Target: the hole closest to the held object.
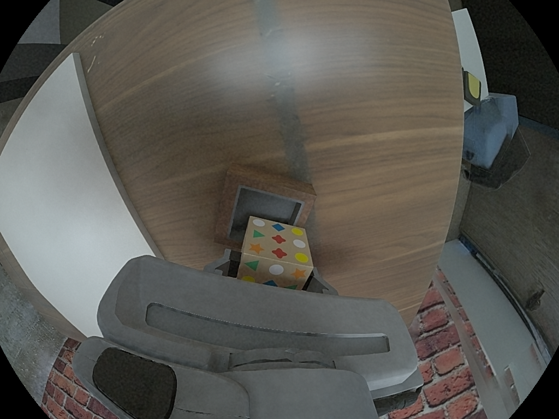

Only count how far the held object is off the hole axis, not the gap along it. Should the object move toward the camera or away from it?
toward
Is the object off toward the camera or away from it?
away
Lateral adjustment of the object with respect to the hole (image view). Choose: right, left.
Left
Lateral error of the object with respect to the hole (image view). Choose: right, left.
Right
